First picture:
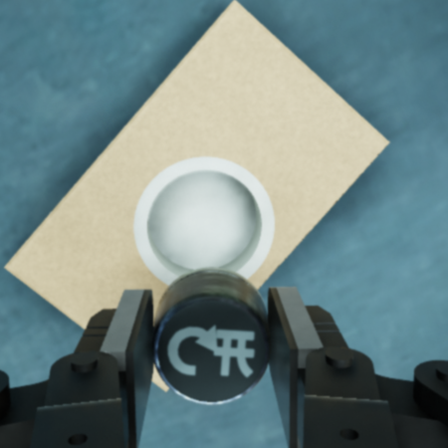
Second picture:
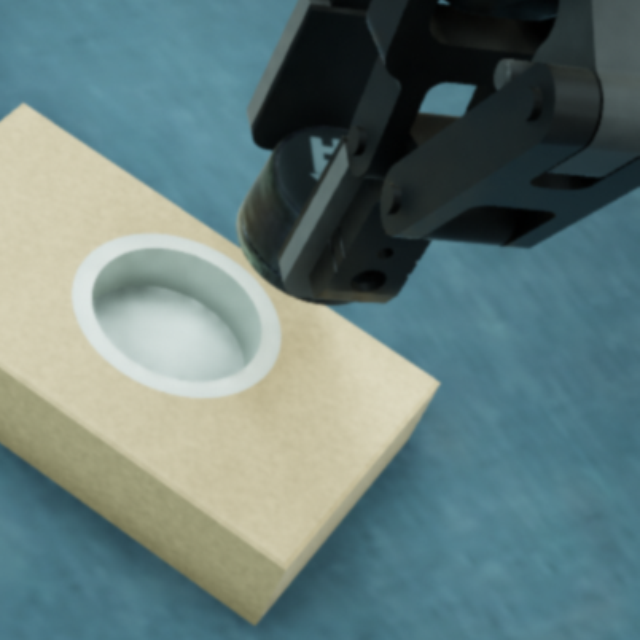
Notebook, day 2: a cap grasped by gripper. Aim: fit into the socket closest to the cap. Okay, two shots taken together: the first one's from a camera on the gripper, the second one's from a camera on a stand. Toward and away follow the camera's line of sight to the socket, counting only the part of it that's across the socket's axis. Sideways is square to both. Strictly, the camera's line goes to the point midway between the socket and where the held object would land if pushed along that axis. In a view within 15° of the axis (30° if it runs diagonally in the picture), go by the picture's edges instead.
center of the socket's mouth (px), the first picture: (204, 226)
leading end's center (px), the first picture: (211, 320)
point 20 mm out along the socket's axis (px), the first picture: (209, 245)
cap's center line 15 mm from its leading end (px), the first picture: (211, 344)
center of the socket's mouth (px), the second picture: (177, 313)
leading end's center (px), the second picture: (310, 243)
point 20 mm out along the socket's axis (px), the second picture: (206, 245)
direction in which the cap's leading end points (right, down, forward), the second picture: [-0.25, 0.60, 0.76]
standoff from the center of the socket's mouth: 22.8 mm
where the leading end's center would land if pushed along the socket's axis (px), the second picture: (273, 320)
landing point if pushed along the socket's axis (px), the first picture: (205, 290)

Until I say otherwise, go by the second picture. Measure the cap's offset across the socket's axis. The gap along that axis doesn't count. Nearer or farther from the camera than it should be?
farther

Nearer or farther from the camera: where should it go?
nearer

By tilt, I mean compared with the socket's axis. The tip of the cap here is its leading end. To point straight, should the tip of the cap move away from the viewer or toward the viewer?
toward

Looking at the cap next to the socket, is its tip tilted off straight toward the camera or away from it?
Its tip is tilted off away from the camera.

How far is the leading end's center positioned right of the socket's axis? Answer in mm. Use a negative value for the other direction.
18.1

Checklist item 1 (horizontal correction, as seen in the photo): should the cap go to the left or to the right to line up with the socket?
Left
